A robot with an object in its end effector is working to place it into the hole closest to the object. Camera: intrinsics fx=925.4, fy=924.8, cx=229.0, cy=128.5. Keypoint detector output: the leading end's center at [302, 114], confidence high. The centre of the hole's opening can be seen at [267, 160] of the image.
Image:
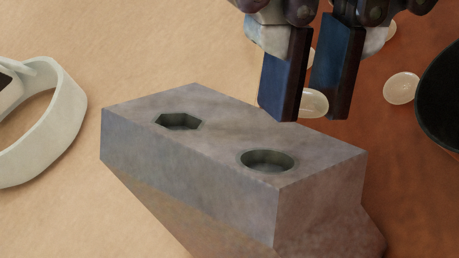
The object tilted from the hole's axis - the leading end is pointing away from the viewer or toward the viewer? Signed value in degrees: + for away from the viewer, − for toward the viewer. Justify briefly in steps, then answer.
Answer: If it were straight, the object would be seen about 69° from end-on
It's seen about 76° from end-on
Its rear end leans 76 - 69 = 7° away from the viewer, so its leading end points toward the viewer
Final answer: -7
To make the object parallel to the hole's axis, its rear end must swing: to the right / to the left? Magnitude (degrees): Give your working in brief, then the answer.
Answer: Leading end at [302, 114]
10 mm back along its center line: [305, 89]
If it were straight, that would be at [305, 90]
The difference has a component of 0.2 px to the left
At about 2.63 px/mm, that's 0.2 / 2.63 = 0.1 mm
Its rear end leans asin(0.1 / 10) = 1° that way, so its leading end points to the right
Final answer: Right, 1 degree
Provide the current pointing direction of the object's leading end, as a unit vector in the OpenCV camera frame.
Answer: [-0.09, 0.96, 0.26]
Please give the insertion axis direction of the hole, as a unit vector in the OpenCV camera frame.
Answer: [-0.09, 0.92, 0.38]
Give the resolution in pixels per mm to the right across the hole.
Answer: 2.5
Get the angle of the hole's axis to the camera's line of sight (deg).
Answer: 66 degrees
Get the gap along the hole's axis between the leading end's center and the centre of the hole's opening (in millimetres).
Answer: 20.8 mm
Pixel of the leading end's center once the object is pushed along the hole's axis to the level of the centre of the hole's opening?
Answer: [296, 163]
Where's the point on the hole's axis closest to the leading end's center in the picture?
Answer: [272, 111]
